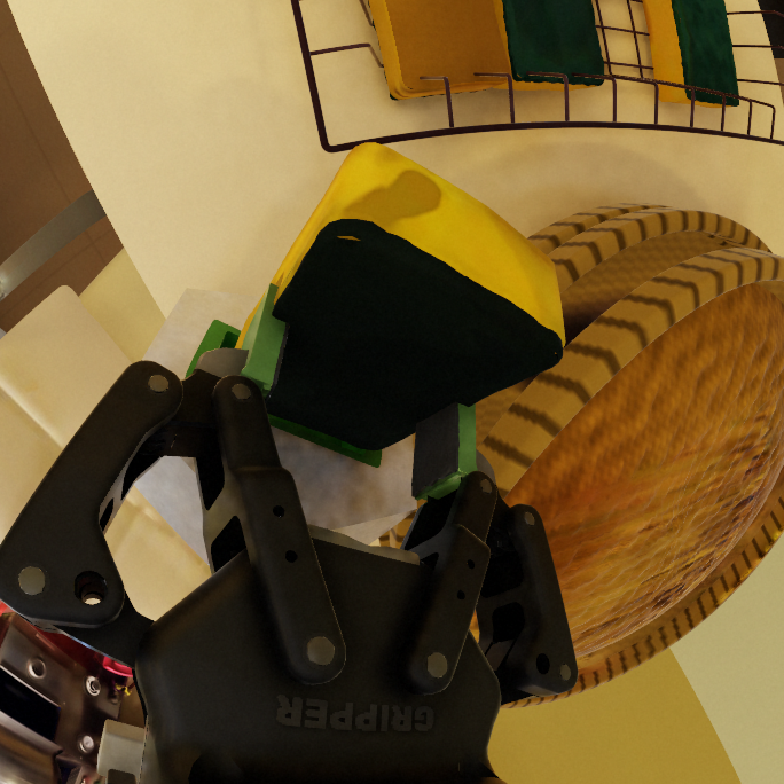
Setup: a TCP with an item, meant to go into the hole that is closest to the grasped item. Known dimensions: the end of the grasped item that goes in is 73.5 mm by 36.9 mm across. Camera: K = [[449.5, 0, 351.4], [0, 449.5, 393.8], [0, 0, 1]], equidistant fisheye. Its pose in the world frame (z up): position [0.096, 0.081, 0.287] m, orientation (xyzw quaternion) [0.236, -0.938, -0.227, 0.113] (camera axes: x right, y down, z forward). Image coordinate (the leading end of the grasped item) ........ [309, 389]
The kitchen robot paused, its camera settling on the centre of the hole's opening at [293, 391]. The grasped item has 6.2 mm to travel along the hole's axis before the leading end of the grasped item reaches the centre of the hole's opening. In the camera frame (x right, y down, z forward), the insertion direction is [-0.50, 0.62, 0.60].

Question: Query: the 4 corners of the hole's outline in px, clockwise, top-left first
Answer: [226, 329], [368, 395], [366, 456], [201, 387]
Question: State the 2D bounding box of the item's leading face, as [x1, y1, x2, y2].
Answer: [234, 329, 380, 447]
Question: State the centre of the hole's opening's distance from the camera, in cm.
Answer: 19.7 cm
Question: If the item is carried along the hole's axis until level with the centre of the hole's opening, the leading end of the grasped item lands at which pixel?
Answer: [302, 397]
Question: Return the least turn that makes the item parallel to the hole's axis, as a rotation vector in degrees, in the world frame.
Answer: [21, 0, 0]
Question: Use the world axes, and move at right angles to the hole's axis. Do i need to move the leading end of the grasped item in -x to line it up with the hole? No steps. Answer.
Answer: no
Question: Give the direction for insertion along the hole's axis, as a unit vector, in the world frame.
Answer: [0.00, 0.96, -0.28]
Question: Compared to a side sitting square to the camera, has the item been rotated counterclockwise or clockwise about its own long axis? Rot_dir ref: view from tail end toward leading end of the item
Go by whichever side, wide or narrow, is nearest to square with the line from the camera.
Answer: counterclockwise
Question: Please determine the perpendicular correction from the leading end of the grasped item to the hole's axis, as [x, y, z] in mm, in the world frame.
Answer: [4.6, -0.4, -1.4]
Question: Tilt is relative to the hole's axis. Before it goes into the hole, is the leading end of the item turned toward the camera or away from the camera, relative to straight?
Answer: away
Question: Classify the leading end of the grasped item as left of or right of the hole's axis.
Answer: right
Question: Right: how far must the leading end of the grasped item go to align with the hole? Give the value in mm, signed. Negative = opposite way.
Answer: -4.8
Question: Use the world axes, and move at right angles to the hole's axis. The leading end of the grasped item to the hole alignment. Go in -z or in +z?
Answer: -z
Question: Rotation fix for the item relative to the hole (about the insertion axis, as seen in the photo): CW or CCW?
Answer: CW
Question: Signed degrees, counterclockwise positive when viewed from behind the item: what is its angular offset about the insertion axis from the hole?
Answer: +2
